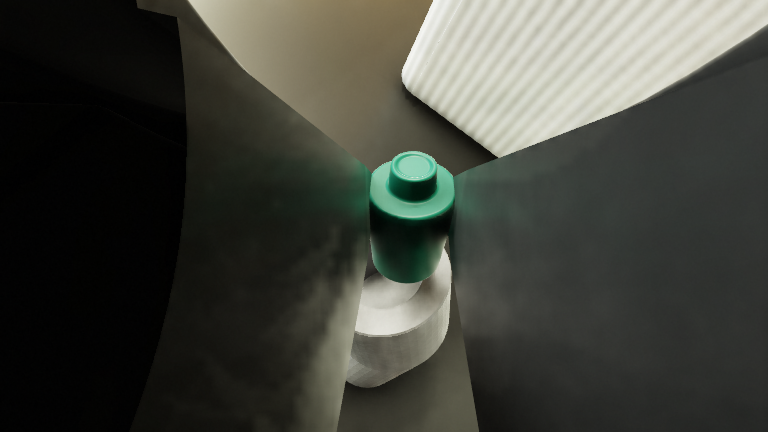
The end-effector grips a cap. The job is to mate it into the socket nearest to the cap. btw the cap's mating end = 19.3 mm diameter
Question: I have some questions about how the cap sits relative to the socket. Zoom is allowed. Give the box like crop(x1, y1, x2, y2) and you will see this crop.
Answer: crop(300, 130, 570, 400)
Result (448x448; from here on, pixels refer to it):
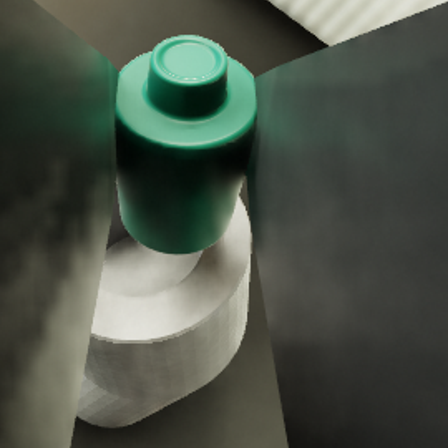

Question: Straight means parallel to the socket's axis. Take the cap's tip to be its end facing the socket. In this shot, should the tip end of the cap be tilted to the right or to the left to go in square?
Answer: It should be tilted to the right.

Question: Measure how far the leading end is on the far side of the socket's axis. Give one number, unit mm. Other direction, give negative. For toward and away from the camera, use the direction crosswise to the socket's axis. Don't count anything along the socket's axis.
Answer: -1.3

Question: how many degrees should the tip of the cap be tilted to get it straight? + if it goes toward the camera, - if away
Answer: -4.8°

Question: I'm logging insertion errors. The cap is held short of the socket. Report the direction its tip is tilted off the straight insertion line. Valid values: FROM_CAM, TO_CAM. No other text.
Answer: TO_CAM
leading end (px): (175, 209)
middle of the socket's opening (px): (137, 234)
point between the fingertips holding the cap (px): (178, 104)
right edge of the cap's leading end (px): (231, 205)
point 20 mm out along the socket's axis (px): (123, 160)
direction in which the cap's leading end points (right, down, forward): [0.00, 0.69, 0.72]
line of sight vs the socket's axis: 31.1°
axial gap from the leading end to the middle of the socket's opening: 7.5 mm
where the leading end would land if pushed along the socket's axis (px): (178, 235)
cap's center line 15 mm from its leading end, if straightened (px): (169, 149)
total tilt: 8.0°
